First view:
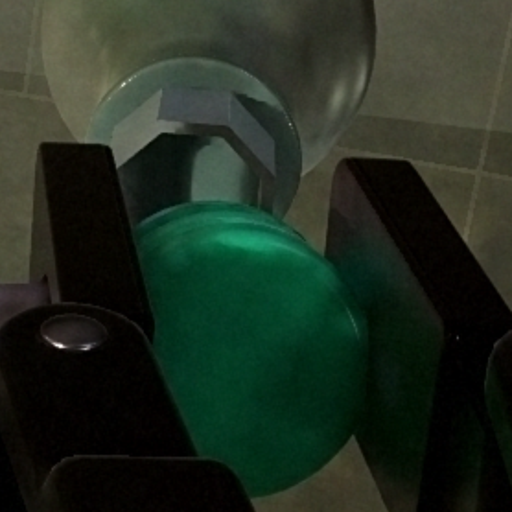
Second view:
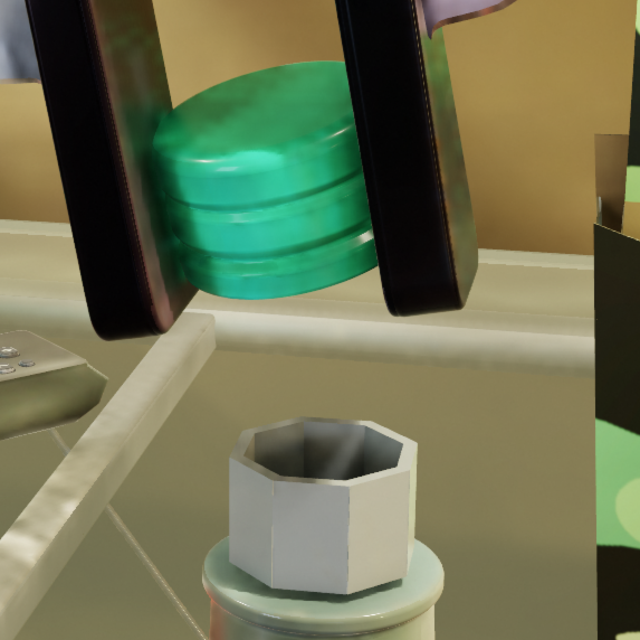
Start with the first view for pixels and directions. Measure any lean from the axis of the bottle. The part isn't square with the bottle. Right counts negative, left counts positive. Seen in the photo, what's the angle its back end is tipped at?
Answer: -12°

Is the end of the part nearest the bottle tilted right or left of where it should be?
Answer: left

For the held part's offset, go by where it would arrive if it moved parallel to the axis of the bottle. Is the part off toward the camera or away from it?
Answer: away

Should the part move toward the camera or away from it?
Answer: toward

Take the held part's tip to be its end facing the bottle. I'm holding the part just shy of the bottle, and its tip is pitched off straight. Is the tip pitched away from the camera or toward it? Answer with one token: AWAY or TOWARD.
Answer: AWAY

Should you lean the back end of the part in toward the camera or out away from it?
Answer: away

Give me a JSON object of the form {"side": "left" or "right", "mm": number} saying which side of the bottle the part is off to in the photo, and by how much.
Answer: {"side": "right", "mm": 3.5}
